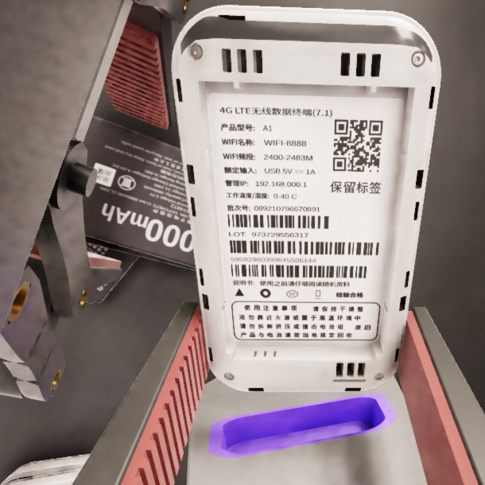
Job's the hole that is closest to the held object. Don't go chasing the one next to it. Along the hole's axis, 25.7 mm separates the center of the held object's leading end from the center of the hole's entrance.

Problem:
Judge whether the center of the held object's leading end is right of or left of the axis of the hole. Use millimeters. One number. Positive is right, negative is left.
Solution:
0.0
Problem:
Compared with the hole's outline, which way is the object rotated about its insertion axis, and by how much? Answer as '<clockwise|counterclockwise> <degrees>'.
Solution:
clockwise 11
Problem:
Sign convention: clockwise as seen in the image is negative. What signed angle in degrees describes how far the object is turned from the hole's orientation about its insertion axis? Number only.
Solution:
-11
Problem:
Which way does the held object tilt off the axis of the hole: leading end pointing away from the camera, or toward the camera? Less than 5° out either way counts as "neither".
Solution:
toward
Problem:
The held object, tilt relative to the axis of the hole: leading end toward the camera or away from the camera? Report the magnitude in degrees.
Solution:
8° toward
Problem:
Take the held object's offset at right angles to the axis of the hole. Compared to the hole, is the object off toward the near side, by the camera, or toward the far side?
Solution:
Toward the near side, 2.8 mm.
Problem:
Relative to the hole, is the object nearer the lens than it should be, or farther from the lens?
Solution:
Nearer
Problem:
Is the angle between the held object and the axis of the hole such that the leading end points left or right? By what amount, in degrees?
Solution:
0°
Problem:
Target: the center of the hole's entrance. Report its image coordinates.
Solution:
(304, 423)
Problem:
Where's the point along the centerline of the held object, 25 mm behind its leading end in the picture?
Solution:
(305, 323)
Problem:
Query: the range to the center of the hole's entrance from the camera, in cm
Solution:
16.7 cm
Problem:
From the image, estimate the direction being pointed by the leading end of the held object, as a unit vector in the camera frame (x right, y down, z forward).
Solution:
[-0.03, 0.90, 0.45]
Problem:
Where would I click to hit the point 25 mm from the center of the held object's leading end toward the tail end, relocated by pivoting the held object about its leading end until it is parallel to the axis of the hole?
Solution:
(305, 330)
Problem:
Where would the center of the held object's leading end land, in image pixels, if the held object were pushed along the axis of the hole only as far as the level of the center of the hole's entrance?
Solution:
(304, 429)
